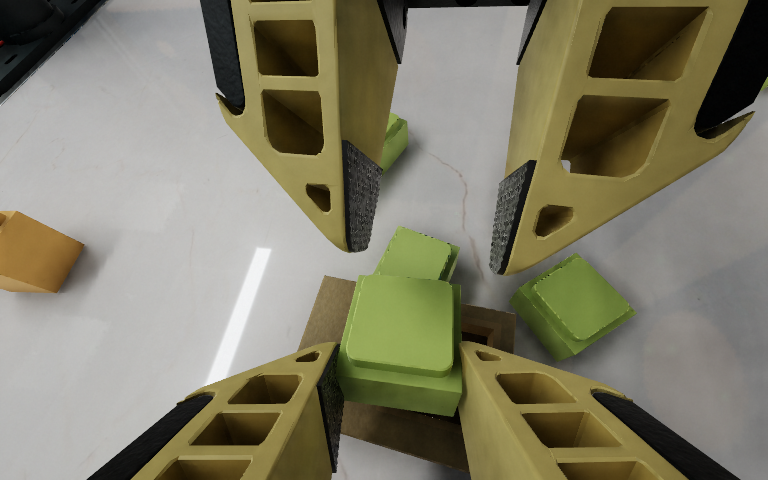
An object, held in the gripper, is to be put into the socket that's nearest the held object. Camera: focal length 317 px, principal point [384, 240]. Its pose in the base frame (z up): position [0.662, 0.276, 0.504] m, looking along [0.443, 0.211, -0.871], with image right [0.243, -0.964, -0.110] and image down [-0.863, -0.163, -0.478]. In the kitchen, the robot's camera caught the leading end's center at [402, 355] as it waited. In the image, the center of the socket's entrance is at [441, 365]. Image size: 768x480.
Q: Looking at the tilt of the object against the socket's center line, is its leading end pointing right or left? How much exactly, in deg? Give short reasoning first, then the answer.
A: Leading end at [402, 355]
20 mm back along its center line: [402, 323]
If it were straight, that would be at [398, 342]
The difference has a component of 4.7 px right
At about 3.71 px/mm, that's 4.7 / 3.71 = 1.3 mm
Its tail end leans asin(1.3 / 20) = 4° that way, so its leading end points left
Answer: 4° left
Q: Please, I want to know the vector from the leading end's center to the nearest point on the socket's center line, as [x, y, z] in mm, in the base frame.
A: [1.3, -12.5, 0.0]
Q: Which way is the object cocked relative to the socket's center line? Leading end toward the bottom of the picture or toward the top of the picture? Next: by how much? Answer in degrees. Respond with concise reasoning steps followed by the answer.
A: Leading end at [402, 355]
20 mm back along its center line: [402, 323]
If it were straight, that would be at [398, 342]
The difference has a component of 20.2 px toward the top of the picture
At about 3.77 px/mm, that's 20.2 / 3.77 = 5.4 mm
Its tail end leans asin(5.4 / 20) = 16° that way, so its leading end points toward the bottom of the picture
Answer: 16° down
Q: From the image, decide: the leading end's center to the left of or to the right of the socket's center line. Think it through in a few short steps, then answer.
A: Leading end at [402, 355], socket at [441, 365]
Gap along the axis ≈ 11.1 mm
Pushed straight in, it lands at [404, 360]
Its miss has a component of 36.0 px left
Scale that way ≈ 2.9 px/mm
Offset = 36.0 / 2.9 = 12.4 mm
Answer: left
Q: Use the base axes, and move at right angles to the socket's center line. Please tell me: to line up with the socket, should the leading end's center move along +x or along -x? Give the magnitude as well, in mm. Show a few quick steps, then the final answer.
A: Move right ≈ 12.4 mm, along [0.24, -0.97, 0.00]
Move toward the bottom of the picture ≈ 1.8 mm, along [-0.97, -0.24, 0.00]
x: 12.4 × 0.24 + 1.8 × -0.97 = 1.2 mm
Answer: 1.2 mm +x
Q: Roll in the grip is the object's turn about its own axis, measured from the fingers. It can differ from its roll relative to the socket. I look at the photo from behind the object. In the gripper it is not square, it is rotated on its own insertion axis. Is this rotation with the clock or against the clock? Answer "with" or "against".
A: with
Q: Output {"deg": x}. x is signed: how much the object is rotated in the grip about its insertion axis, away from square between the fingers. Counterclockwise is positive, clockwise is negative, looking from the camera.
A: {"deg": -8}
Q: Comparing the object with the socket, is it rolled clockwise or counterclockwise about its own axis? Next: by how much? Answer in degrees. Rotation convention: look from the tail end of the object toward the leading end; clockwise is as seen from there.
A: 7° counterclockwise
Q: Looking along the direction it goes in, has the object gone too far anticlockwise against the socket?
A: Yes
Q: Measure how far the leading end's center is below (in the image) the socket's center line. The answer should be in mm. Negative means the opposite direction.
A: -1.8
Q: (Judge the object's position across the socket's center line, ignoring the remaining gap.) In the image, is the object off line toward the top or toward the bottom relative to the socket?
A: Toward the top
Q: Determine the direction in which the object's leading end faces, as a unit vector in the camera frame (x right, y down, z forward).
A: [0.04, 0.70, 0.72]
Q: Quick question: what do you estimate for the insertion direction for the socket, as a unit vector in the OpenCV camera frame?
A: [0.11, 0.48, 0.87]
